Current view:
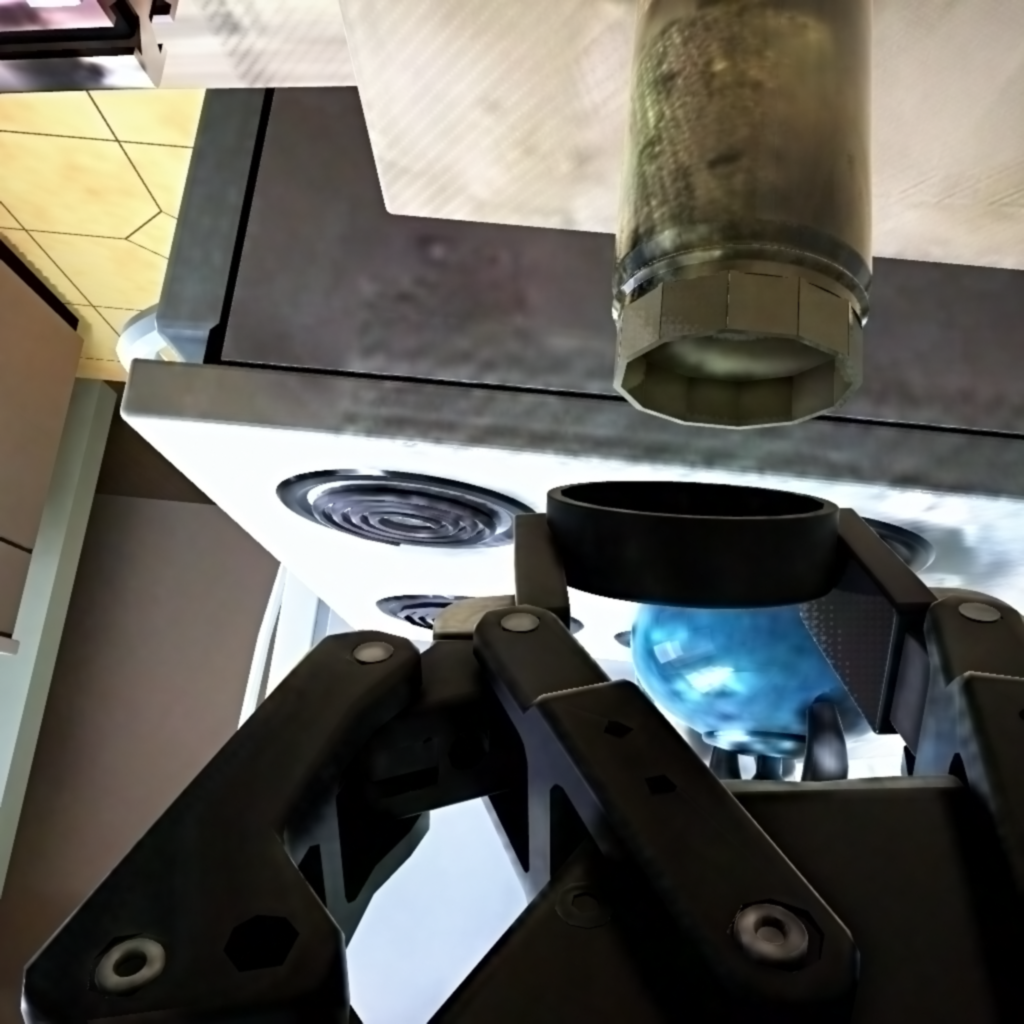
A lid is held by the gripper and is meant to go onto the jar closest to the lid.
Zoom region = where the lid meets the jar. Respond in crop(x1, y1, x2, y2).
crop(300, 0, 890, 590)
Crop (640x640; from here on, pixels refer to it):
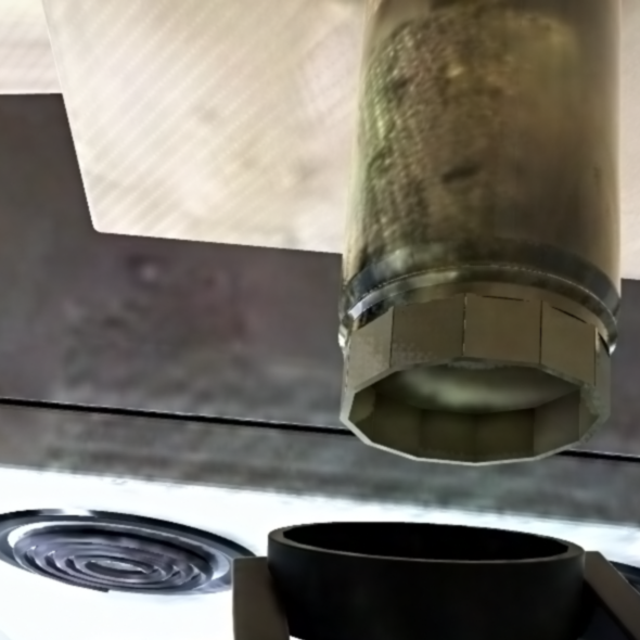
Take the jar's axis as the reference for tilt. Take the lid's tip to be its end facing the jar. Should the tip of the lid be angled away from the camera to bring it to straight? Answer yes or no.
yes
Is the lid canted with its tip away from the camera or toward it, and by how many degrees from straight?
Tip toward the camera, 24°
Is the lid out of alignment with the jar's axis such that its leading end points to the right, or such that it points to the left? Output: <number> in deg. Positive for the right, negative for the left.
1
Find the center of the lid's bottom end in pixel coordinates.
(422, 539)
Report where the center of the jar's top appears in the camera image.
(469, 417)
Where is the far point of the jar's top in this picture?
(465, 465)
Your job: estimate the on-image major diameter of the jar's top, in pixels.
267
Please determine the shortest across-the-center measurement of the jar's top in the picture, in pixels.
107
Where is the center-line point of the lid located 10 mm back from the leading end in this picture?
(418, 602)
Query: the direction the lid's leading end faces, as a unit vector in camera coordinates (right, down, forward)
[0.03, -0.99, -0.15]
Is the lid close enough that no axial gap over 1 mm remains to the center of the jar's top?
no
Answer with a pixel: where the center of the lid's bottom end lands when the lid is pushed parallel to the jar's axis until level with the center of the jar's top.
(429, 415)
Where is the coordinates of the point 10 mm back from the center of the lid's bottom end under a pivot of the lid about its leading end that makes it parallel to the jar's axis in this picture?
(418, 602)
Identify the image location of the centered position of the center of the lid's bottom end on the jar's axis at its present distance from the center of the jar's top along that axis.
(464, 542)
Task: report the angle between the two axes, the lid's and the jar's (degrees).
24
